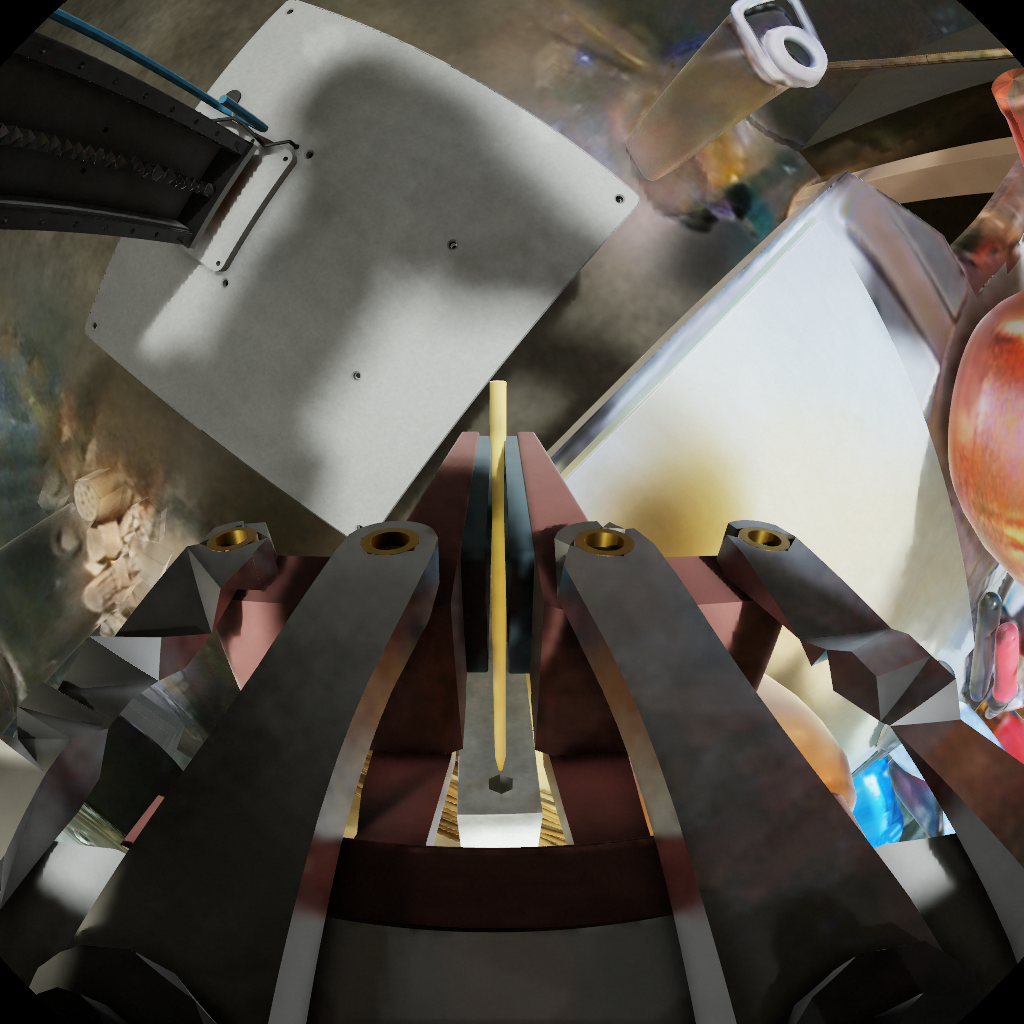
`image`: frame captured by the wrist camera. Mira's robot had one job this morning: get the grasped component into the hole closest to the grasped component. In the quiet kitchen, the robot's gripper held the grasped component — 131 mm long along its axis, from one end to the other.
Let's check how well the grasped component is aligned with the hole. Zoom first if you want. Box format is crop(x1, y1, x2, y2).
crop(450, 710, 550, 810)
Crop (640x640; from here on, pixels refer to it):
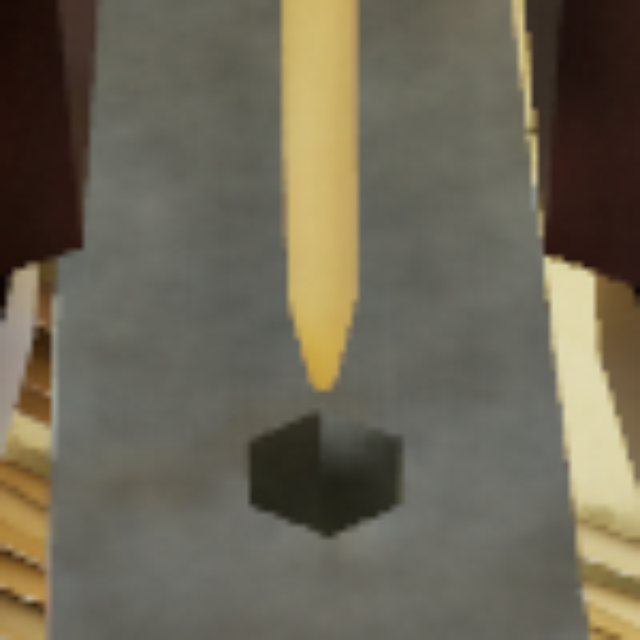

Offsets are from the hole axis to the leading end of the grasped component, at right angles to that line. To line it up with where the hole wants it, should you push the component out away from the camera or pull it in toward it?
Pull in

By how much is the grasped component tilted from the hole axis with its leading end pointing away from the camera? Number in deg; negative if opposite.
0

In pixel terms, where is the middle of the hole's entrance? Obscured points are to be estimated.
x=325, y=472

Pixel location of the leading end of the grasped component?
x=323, y=380

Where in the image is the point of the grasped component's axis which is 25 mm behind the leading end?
x=320, y=100

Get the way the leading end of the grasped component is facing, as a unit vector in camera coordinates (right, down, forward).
[-0.01, 0.92, 0.38]

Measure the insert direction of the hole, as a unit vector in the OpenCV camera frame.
[-0.02, 0.92, 0.39]

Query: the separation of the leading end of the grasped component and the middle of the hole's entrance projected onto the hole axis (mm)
2.4 mm

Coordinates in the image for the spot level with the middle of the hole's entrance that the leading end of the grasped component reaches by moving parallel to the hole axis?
x=322, y=403
